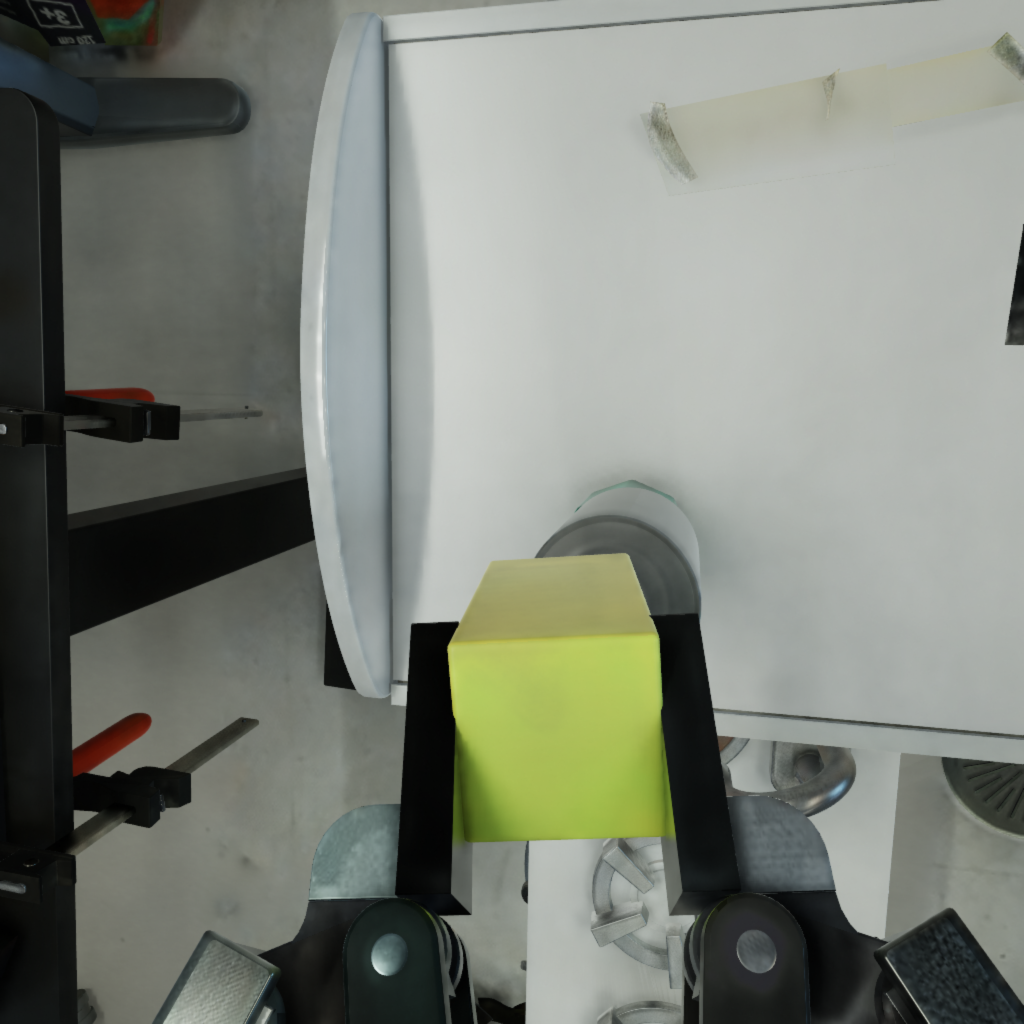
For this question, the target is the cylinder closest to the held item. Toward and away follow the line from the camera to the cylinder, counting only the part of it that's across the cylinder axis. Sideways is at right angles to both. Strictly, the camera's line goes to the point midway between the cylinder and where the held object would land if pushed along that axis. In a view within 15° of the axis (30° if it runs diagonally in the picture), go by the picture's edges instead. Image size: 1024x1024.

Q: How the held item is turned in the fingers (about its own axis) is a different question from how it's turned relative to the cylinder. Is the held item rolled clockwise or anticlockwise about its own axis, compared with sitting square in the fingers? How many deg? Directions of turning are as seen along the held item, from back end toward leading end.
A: 0 degrees
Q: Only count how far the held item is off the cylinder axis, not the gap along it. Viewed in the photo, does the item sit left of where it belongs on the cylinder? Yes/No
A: Yes
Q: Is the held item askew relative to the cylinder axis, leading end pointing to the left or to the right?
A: Left
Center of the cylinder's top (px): [609, 605]
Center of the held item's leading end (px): [563, 624]
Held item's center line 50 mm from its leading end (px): [559, 714]
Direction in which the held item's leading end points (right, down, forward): [0.07, -0.13, 0.99]
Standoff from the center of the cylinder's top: 32 mm
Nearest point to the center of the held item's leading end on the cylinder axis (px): [593, 644]
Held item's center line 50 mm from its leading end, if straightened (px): [512, 715]
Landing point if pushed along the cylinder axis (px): [582, 589]
